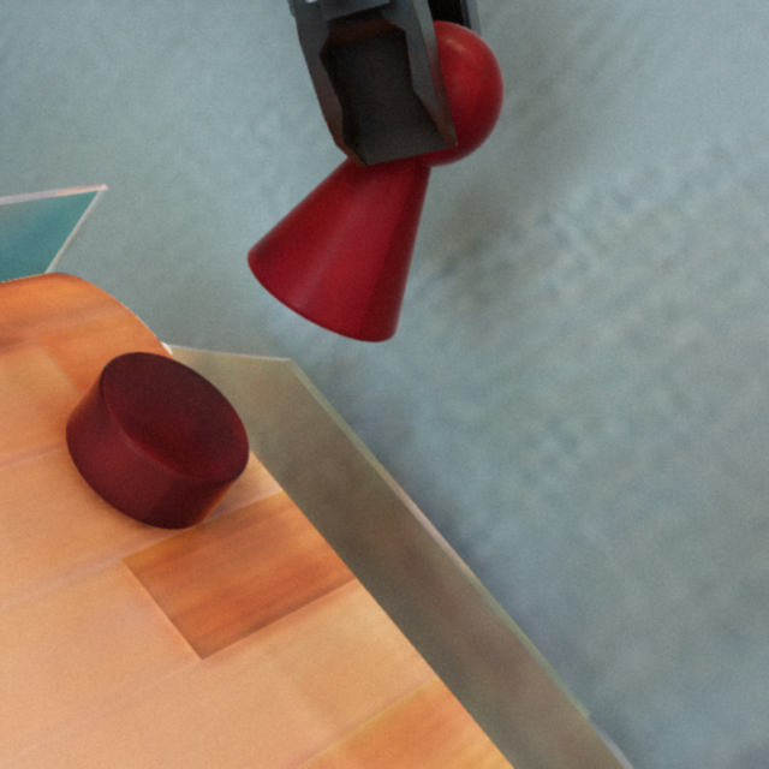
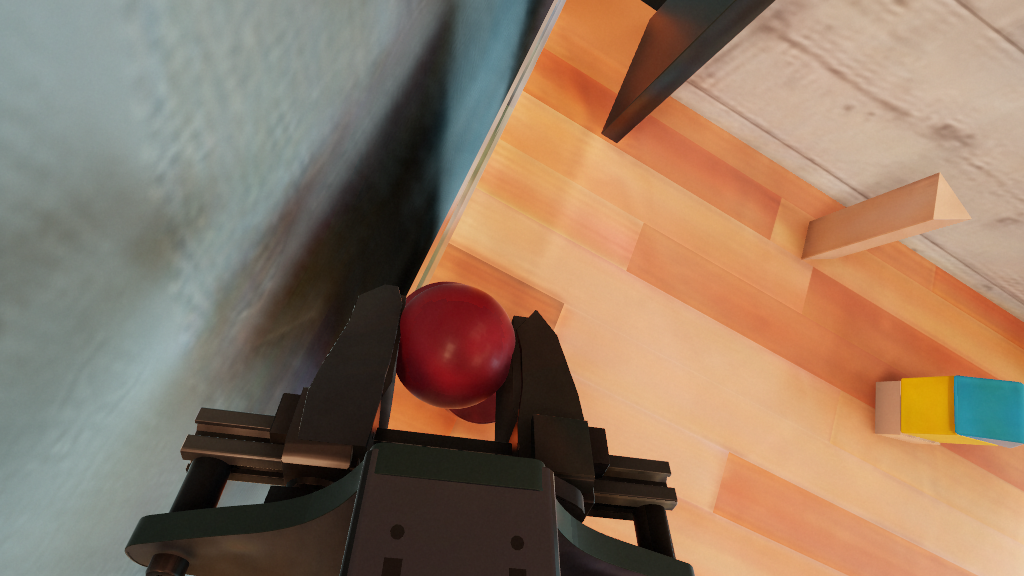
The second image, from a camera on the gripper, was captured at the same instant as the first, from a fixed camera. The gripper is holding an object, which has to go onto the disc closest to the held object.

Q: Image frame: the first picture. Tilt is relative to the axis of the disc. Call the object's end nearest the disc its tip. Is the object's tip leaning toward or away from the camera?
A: It's leaning toward the camera.
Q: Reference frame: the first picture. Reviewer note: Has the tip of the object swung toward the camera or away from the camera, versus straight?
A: The tip has swung 10° toward the camera.
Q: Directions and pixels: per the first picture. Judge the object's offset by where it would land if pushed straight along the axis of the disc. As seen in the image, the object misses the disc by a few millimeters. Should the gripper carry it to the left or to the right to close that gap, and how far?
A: To the left, 8.1 mm
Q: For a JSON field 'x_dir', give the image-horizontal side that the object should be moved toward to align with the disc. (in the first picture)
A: left
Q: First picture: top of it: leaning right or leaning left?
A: left
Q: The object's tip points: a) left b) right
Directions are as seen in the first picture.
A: b
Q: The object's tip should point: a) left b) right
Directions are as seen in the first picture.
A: a
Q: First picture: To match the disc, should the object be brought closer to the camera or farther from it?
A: Closer
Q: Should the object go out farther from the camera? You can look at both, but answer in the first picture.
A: No
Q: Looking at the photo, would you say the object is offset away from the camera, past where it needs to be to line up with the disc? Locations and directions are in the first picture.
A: Yes
